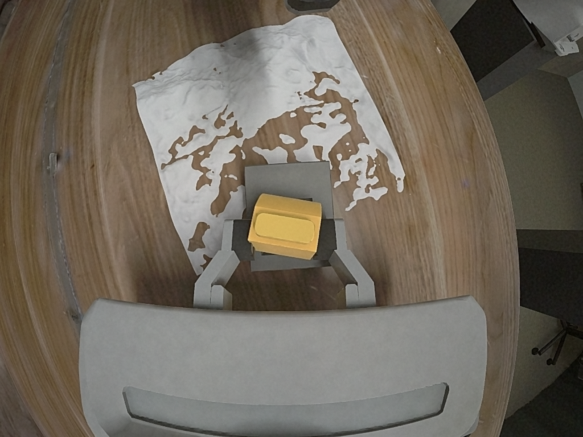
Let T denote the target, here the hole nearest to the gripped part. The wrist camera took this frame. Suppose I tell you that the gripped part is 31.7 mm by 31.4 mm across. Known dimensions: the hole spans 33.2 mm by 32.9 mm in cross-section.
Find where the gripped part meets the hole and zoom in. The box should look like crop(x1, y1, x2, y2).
crop(230, 190, 340, 300)
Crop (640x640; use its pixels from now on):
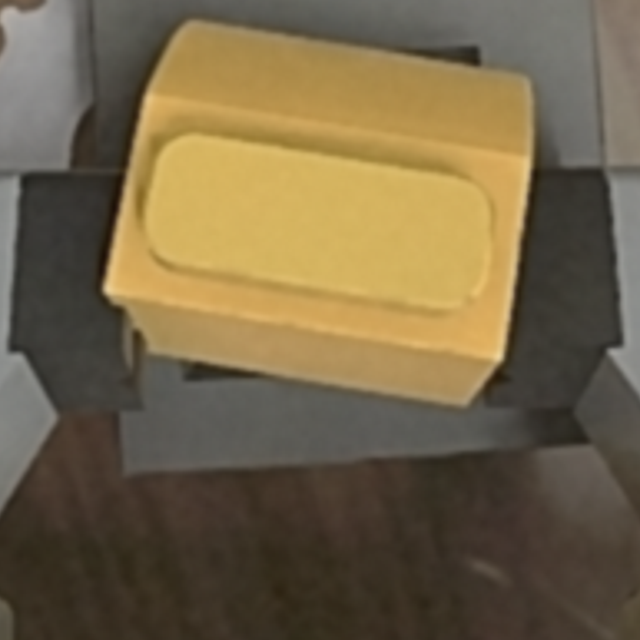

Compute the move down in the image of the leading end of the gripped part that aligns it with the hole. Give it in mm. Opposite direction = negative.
-0.9

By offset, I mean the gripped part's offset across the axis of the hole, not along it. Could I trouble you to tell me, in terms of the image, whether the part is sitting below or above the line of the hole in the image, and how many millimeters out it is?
Below, 0.9 mm

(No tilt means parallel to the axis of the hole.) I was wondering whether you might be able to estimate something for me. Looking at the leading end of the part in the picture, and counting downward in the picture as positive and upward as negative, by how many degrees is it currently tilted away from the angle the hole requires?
+15°

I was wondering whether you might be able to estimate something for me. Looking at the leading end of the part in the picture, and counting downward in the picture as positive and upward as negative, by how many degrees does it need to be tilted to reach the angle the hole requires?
-15°

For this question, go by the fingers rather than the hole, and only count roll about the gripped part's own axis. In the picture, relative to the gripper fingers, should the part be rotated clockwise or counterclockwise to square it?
It should be rotated counterclockwise.

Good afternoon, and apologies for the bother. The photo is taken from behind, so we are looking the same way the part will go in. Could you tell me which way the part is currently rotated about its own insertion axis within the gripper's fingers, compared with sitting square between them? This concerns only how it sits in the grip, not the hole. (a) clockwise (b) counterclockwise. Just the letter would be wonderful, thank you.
a

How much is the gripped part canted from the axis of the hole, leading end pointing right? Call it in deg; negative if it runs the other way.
0

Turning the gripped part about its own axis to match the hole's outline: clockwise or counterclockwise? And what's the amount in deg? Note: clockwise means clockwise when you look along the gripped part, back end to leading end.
counterclockwise, 14°

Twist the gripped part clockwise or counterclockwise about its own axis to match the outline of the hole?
counterclockwise

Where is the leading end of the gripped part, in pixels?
(330, 223)

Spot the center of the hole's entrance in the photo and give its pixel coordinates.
(330, 213)

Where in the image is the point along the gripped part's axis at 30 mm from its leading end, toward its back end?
(335, 131)

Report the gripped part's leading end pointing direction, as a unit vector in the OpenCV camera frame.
[-0.03, 0.28, 0.96]

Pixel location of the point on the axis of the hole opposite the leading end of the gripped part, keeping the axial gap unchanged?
(331, 214)

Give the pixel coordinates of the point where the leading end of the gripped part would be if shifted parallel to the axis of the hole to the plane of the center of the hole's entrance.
(330, 222)
